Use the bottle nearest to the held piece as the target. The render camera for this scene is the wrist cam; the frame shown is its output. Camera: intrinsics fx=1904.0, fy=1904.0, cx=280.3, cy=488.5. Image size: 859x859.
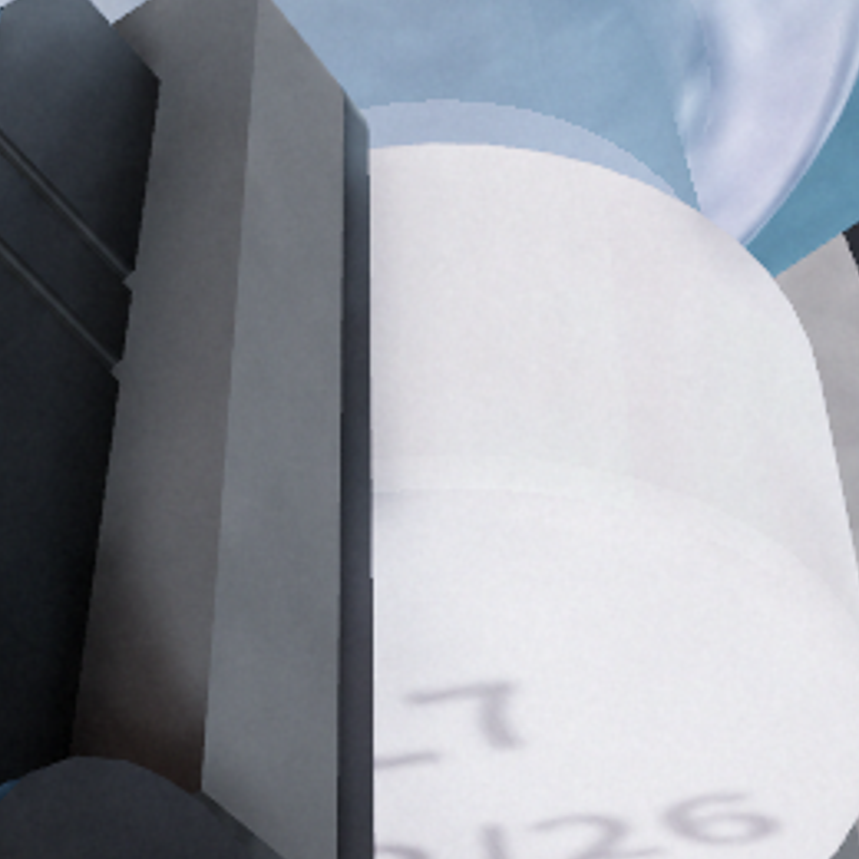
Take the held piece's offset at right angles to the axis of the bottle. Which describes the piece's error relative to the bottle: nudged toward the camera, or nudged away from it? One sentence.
It's nudged away from the camera.
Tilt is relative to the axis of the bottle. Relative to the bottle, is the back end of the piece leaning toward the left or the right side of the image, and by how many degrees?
Toward the left side, 3 degrees
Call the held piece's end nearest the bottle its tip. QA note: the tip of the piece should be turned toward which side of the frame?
Left
